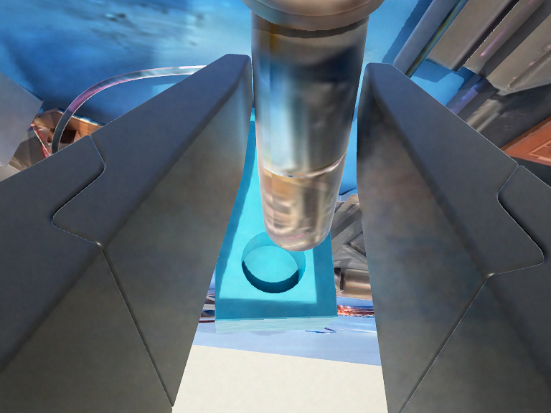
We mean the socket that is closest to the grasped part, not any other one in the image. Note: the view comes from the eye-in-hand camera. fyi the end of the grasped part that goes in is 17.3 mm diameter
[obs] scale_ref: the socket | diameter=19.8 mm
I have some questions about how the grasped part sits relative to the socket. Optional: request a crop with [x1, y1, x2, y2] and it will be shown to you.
[180, 90, 440, 350]
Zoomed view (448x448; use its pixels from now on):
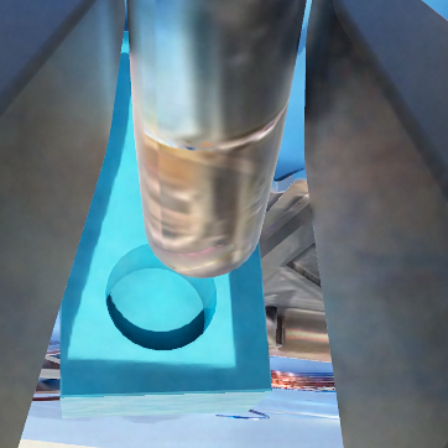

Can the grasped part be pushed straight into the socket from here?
Not yet. Tilt the grasped part's tail end 6.8° right, pivoting on its leading end. Move the grasped part 2.5 mm left and 3.4 mm towards the camera. Then guide it straight in.
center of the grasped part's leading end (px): [202, 227]
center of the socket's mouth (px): [161, 295]
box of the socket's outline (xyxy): [105, 242, 217, 350]
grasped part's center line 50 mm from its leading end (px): [214, 27]
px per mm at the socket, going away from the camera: 5.4
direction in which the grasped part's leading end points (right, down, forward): [0.01, 0.42, 0.91]
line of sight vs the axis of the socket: 16.0°
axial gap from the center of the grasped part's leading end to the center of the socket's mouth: 29.9 mm
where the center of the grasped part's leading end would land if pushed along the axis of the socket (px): [180, 282]
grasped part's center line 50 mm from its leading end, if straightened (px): [268, 55]
